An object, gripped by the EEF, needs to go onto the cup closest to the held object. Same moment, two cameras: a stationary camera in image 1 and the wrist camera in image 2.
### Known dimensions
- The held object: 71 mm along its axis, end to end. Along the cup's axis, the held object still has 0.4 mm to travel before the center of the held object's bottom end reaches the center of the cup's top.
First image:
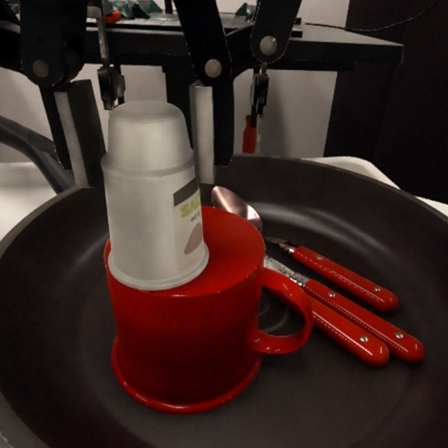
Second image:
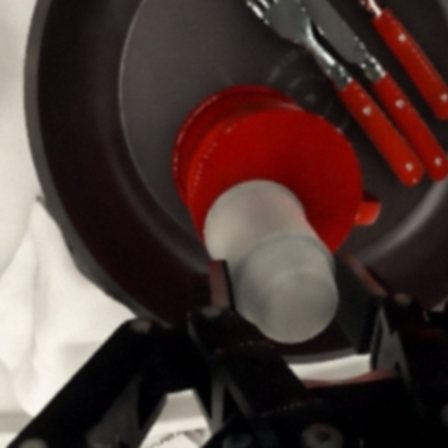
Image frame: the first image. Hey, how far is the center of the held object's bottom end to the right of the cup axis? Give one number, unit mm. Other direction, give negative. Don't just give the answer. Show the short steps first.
Leading end at (159, 257), cup at (186, 242)
Gap along the axis ≈ 0.4 mm
Pushed straight on, it lands at (159, 258)
Its miss has a component of 27.9 px to the left
Scale that way ≈ 2.05 px/mm
Offset = 27.9 / 2.05 = 13.6 mm
So: -13.6

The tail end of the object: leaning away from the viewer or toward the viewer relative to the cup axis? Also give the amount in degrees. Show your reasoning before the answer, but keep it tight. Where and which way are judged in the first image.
If it were straight, the object would be seen about 53° from end-on
It's seen about 53° from end-on
Its tail end leans 53 - 53 = 0°
So: 0 deg

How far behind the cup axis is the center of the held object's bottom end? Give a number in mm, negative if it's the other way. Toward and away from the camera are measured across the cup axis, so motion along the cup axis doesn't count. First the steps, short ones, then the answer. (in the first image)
The first image: leading end at (159, 257), cup at (186, 242)
The second image: leading end at (255, 229), cup at (281, 198)
Let g be the gap along the axis, d the offset away from the first image's camera, and s the offset to the right in the first image
s ≈ -13.6 mm
In the first image it looks -6.8 mm out along the axis: 0.82 g + 0.57 d + 0.02 s = -6.8
In the second image it looks 2.8 mm out along the axis: 0.39 g - 0.78 d + 0.49 s = 2.8
Solving: g = 0.4 mm, d = -12.0 mm
So: -12.0
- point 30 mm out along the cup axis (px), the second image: (301, 221)
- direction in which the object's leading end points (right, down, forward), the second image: [-0.06, -0.26, 0.96]
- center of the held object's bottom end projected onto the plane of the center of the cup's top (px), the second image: (255, 229)
